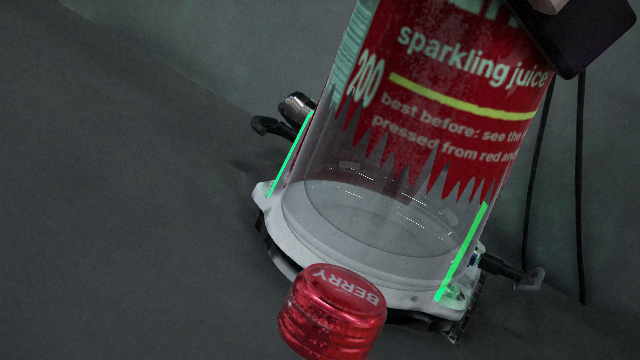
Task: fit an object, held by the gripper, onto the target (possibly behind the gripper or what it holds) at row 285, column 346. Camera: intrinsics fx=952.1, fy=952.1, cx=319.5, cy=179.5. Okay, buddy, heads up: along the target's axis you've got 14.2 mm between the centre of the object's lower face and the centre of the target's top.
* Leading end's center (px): (368, 242)
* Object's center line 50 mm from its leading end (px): (437, 76)
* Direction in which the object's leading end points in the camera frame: [-0.33, 0.87, 0.38]
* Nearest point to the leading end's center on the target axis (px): (367, 243)
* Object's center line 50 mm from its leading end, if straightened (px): (447, 79)
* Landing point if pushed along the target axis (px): (348, 285)
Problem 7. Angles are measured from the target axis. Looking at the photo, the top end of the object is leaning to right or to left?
left
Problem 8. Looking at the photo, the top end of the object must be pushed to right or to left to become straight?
right
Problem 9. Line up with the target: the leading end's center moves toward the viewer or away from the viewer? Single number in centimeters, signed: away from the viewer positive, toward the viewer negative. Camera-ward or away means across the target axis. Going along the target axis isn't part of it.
-0.08
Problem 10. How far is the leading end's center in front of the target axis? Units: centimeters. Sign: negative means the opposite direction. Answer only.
-0.08
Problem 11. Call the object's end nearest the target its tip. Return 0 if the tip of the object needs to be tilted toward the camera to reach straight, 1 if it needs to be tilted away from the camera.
0
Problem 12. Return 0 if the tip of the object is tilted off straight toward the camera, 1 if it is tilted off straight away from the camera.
1
